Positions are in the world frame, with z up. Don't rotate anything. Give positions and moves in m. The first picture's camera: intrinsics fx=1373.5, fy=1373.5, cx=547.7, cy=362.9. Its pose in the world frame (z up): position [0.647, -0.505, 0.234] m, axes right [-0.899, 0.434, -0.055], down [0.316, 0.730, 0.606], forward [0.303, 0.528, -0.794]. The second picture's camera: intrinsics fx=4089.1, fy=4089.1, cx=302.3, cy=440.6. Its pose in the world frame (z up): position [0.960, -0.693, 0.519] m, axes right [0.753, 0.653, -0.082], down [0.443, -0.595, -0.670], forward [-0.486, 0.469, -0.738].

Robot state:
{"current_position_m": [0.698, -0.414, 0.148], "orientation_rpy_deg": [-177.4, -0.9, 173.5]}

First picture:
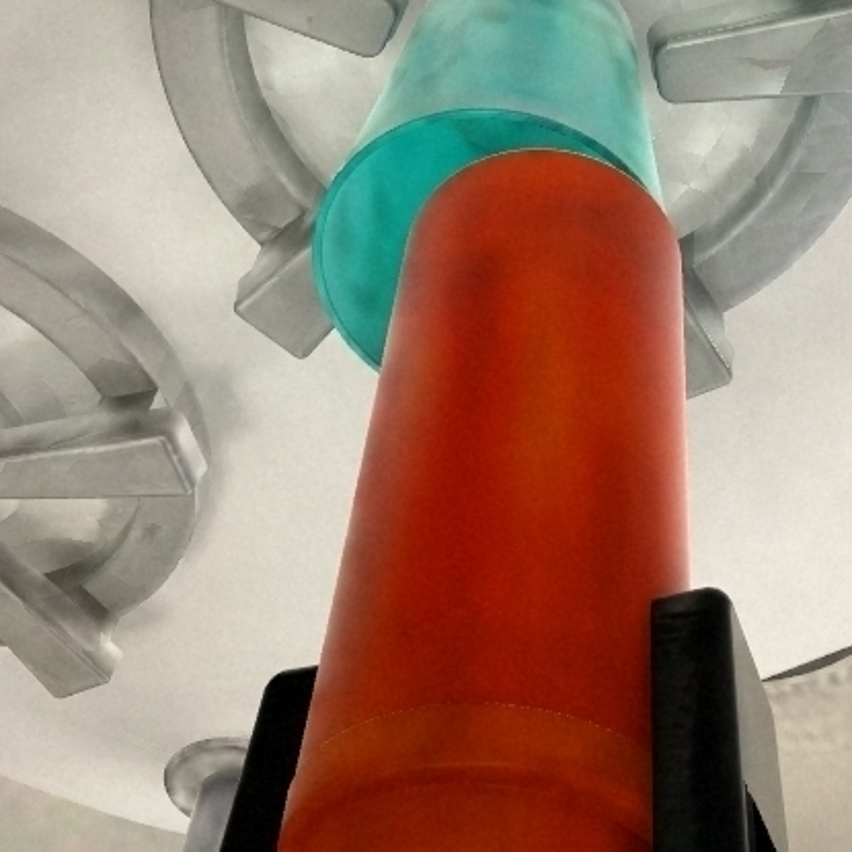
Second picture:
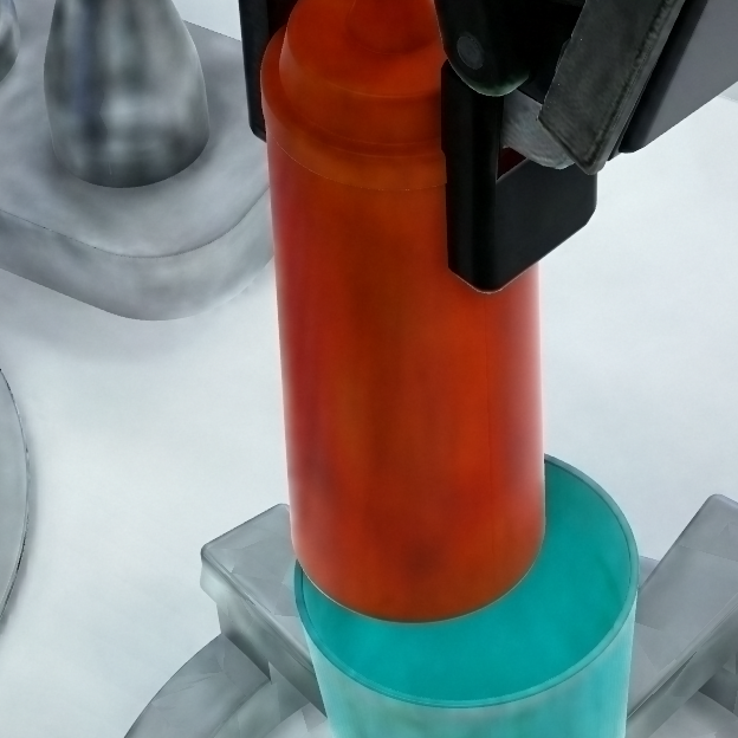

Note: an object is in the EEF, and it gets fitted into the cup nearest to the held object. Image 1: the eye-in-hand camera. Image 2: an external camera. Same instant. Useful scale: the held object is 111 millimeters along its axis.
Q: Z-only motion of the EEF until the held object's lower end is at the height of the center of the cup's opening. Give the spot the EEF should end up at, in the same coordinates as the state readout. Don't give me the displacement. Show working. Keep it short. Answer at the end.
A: Now at [0.698, -0.414, 0.148]
Move by [0.000, 0.000, -0.003]
x: 0.698 + 0.000 = 0.698
y: -0.414 + 0.000 = -0.414
z: 0.148 - 0.003 = 0.145
Answer: [0.698, -0.414, 0.145]
